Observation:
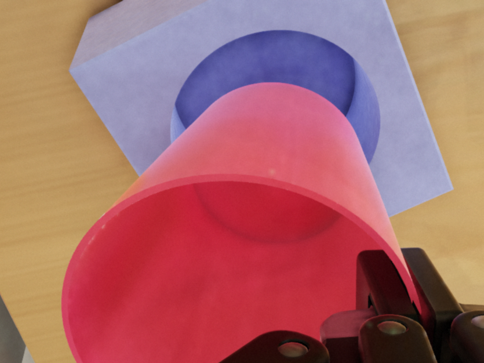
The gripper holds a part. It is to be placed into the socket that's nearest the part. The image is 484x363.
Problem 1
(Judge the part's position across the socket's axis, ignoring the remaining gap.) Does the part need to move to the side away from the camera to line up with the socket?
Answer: No
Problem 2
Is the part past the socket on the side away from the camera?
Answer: Yes
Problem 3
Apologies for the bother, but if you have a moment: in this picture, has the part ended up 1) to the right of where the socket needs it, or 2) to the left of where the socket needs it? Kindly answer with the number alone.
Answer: 2
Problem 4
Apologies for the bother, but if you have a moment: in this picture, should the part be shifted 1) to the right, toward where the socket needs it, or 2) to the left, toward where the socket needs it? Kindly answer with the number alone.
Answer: 1
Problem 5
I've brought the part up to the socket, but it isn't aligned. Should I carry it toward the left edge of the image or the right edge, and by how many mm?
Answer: The right edge, 3.2 mm
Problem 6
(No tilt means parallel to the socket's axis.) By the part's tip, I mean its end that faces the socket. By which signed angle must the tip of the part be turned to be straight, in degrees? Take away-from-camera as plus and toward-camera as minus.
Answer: -5°
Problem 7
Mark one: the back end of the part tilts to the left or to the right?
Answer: left
